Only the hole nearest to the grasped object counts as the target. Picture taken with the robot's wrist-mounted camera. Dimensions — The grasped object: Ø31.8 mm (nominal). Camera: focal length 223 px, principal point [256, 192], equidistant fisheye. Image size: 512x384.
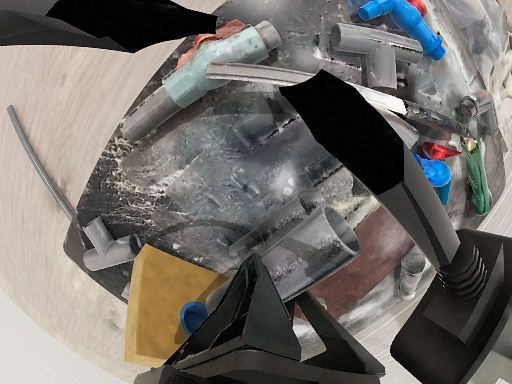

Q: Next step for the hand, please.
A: Tilt the grasped object's tail end 3° toward the top of the picture and 10° to the far side, pivoting on its leading end. Shift the grasped object 0.14 cm toward the top of the picture and 0.35 cm to the far side. Then push it straight in.
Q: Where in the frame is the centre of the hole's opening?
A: [201, 322]
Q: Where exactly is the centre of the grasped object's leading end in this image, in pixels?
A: [224, 308]
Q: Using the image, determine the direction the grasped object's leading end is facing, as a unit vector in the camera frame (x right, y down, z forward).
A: [-0.62, 0.65, 0.44]
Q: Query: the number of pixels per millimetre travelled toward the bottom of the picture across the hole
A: 1.2
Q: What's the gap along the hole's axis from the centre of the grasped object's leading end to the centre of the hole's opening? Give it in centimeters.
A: 3.43 cm
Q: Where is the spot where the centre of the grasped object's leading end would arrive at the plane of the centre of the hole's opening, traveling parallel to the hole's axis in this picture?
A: [199, 325]
